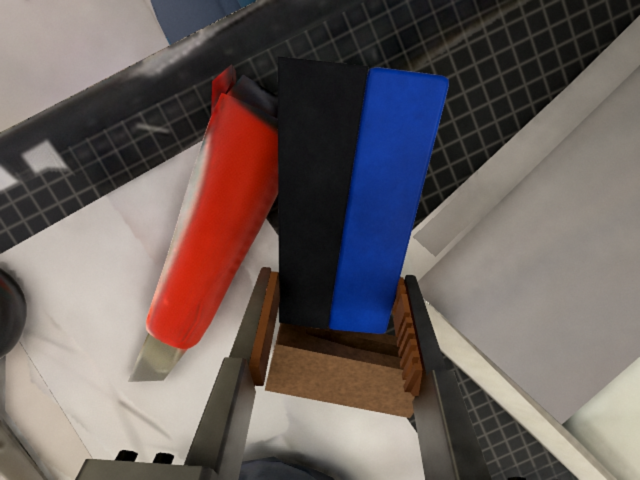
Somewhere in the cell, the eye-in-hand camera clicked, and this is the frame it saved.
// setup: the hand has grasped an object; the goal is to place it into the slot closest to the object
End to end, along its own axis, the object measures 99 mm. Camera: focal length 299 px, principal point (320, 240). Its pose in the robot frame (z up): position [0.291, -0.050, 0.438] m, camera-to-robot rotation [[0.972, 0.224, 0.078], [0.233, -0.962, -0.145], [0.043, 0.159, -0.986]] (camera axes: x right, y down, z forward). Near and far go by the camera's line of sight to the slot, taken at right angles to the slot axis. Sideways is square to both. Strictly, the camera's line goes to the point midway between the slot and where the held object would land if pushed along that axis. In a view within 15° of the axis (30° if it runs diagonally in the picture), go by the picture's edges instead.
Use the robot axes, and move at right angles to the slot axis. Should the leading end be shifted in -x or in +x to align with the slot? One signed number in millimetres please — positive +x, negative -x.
14

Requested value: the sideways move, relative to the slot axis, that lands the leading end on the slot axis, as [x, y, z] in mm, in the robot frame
[13.7, -0.5, 1.3]

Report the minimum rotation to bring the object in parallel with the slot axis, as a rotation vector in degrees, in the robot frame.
[1, 3, -8]

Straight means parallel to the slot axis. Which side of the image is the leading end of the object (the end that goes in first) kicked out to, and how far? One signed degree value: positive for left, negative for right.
-9°

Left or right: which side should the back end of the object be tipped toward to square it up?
Right

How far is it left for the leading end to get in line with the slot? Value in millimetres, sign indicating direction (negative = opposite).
-13
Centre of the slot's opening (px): (358, 343)
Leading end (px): (331, 327)
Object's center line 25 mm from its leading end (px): (337, 281)
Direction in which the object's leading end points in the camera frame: [-0.09, 0.87, 0.49]
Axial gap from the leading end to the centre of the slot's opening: 5 mm
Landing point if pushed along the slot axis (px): (328, 334)
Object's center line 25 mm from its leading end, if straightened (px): (347, 283)
